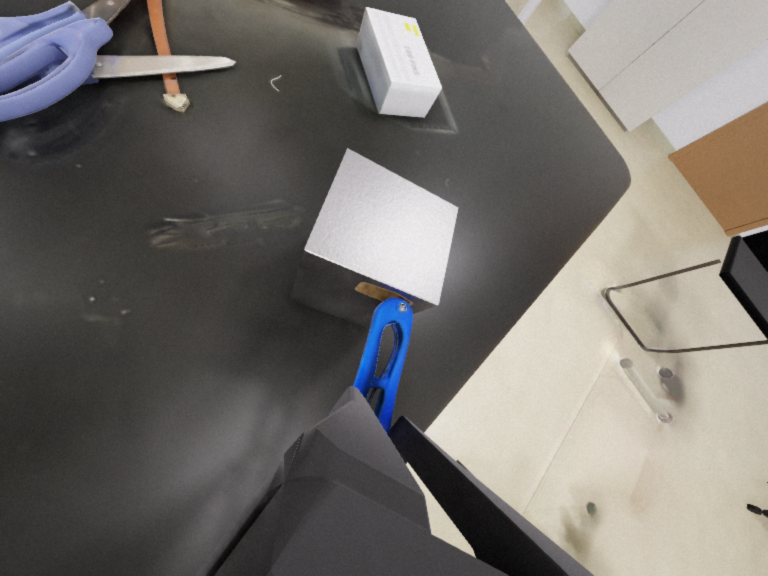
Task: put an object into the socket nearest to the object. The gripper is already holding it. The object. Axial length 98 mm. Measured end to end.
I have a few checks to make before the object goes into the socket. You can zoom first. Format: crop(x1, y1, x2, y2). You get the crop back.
crop(310, 250, 510, 450)
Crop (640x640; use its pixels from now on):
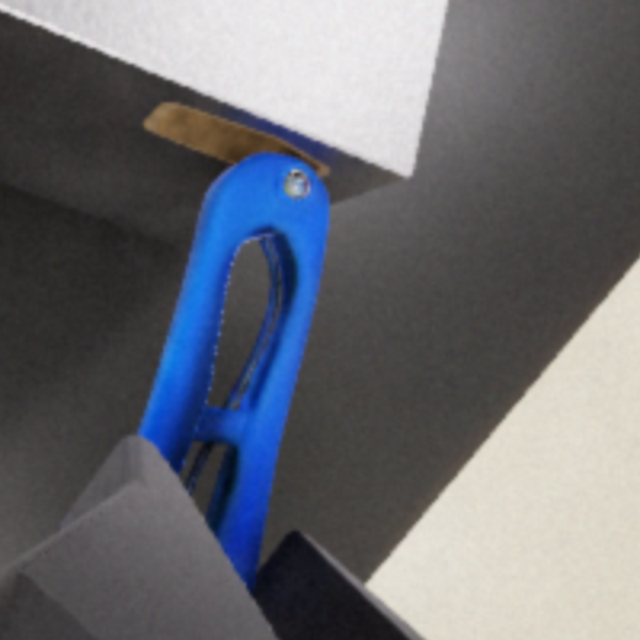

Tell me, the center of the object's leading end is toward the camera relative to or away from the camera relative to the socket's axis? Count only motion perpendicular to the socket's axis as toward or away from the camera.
Toward

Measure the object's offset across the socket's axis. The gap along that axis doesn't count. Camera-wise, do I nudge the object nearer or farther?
farther

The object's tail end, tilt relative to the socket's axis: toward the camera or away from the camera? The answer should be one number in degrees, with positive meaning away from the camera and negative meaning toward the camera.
1
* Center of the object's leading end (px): (282, 159)
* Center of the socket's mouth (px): (239, 145)
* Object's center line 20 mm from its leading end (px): (247, 294)
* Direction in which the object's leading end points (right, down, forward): [0.26, -0.91, 0.34]
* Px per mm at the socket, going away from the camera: 2.3
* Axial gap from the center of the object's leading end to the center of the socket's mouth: 1 mm
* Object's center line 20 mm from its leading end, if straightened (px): (247, 293)
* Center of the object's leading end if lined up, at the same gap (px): (237, 153)
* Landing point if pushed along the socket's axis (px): (284, 151)
